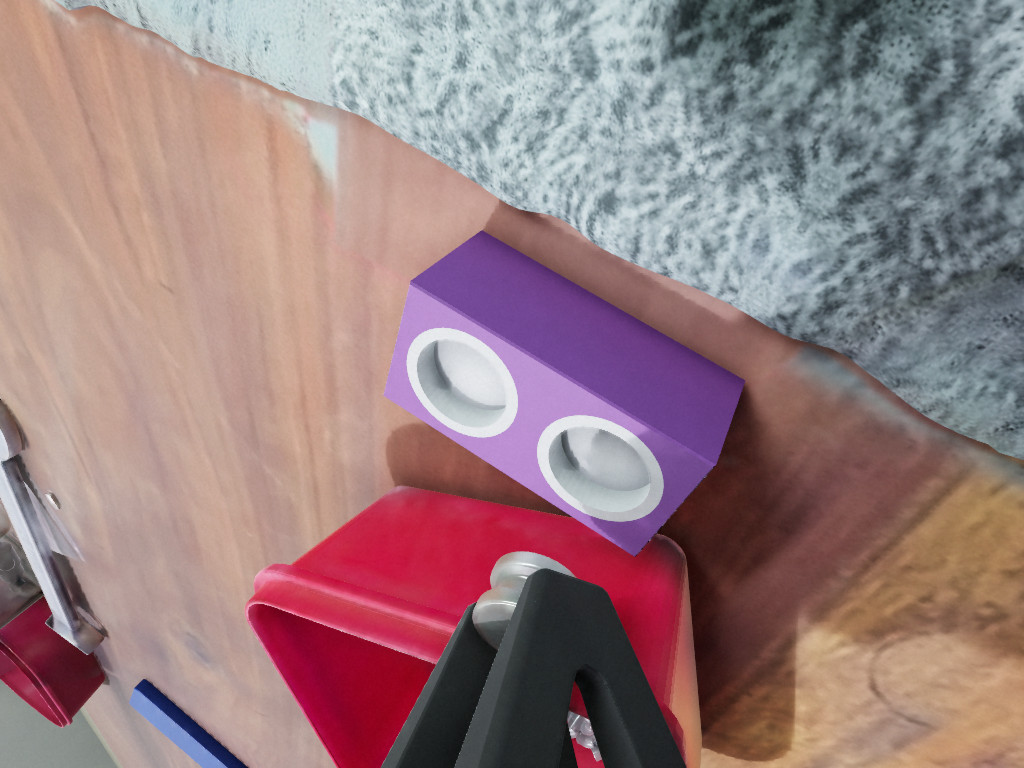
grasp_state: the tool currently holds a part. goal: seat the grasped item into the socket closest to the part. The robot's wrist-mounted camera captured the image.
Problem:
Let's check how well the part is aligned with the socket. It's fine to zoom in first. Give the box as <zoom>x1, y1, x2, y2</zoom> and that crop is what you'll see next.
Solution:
<zoom>410, 360, 710, 660</zoom>
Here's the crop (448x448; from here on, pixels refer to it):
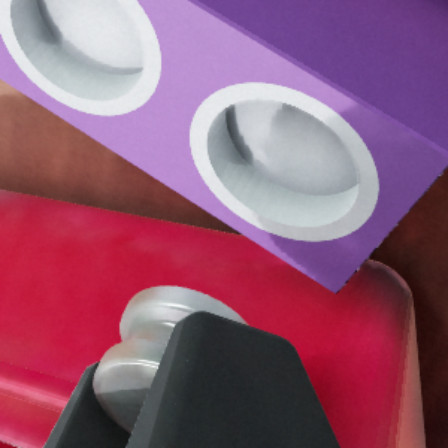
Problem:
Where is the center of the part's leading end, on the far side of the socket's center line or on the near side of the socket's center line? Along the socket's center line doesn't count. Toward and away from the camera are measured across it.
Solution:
far side
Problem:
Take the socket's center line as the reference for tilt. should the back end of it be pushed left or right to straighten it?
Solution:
left
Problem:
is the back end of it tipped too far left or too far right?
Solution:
right
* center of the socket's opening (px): (280, 165)
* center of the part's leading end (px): (193, 333)
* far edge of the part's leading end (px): (174, 366)
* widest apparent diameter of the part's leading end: 145 px
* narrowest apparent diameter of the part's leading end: 81 px
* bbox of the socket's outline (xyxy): [206, 99, 358, 227]
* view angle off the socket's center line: 46°
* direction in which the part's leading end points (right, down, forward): [0.36, -0.57, 0.74]
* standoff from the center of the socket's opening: 22.3 mm
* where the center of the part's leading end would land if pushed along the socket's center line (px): (262, 209)
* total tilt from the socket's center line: 6°
